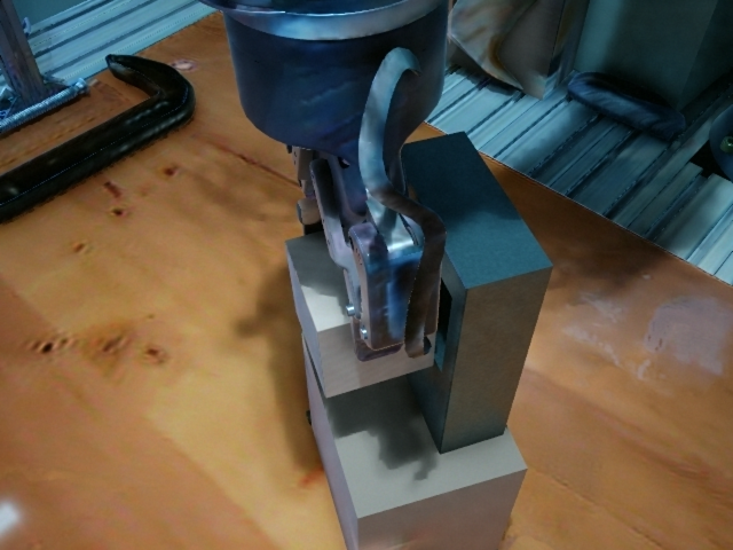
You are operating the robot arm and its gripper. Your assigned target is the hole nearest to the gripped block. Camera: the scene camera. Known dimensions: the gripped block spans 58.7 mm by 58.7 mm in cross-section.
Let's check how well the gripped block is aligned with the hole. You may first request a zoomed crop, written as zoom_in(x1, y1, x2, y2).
zoom_in(230, 110, 510, 390)
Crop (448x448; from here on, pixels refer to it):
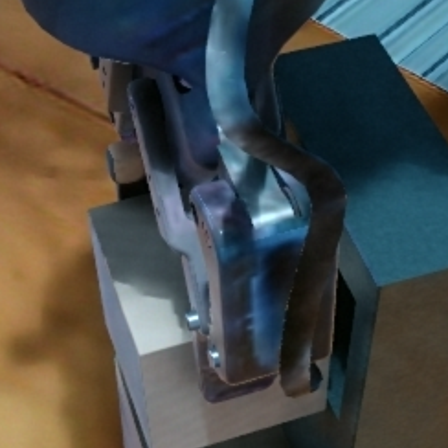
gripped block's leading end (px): (296, 287)
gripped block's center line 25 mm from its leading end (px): (222, 308)
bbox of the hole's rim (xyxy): [272, 155, 355, 421]
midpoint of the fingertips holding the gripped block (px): (203, 305)
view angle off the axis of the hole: 74.1 degrees
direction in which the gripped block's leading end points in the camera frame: [0.95, -0.26, 0.19]
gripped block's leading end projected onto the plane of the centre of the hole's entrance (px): (299, 286)
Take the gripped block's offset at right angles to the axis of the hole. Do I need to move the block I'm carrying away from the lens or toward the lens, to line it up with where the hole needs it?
I need to move it toward the lens.
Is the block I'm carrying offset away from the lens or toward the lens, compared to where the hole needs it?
It's offset away from the lens.
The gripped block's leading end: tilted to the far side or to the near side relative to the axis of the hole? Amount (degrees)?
1.3 degrees to the near side
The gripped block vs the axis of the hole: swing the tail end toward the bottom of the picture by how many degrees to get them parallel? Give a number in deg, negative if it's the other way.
-1.1
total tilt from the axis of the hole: 1.7 degrees
